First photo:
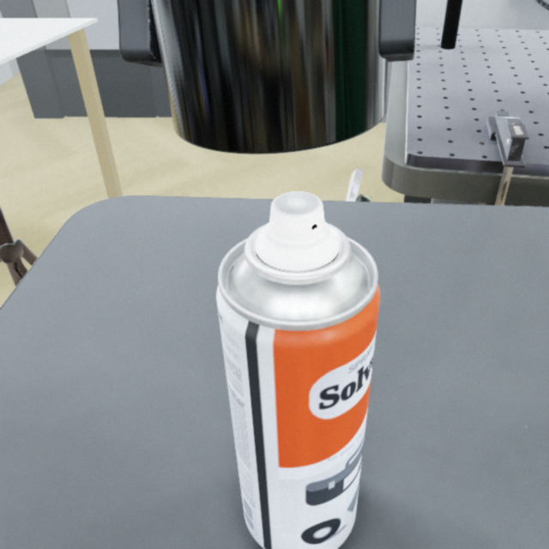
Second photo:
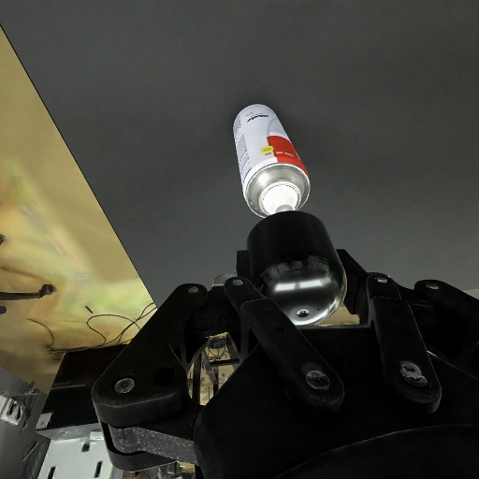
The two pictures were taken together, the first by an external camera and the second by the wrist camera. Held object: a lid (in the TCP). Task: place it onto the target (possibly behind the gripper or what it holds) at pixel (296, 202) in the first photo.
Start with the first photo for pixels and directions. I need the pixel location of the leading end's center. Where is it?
(279, 113)
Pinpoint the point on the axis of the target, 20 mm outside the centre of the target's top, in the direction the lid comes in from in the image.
(296, 137)
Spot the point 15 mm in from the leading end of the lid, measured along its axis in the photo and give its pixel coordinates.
(274, 50)
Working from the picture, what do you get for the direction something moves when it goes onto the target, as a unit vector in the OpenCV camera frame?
[0.03, 0.79, 0.61]
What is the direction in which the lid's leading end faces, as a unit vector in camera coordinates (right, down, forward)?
[0.08, 0.82, 0.56]
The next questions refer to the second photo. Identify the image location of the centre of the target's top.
(284, 212)
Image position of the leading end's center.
(287, 244)
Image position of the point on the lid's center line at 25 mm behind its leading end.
(293, 273)
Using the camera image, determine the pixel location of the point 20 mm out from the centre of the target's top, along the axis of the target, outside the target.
(290, 230)
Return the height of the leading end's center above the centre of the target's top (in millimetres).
28
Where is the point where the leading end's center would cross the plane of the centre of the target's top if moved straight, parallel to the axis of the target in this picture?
(278, 218)
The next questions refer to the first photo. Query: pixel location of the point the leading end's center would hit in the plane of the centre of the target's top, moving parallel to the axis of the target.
(281, 210)
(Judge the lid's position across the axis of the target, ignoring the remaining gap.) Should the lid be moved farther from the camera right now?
Yes
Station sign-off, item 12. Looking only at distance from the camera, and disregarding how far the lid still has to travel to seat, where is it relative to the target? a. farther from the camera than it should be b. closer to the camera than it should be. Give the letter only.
b
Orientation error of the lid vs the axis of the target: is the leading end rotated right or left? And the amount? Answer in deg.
3° right
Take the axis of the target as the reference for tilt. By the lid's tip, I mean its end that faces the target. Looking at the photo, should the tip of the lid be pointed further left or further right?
It should be pointed further left.
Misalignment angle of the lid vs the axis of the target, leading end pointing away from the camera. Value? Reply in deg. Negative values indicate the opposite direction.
-4
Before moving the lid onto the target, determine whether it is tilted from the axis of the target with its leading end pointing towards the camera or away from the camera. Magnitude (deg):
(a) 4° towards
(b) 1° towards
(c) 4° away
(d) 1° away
a
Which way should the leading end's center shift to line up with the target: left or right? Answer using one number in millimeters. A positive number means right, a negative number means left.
+4
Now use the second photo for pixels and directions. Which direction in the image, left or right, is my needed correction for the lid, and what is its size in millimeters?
Right, 5 mm
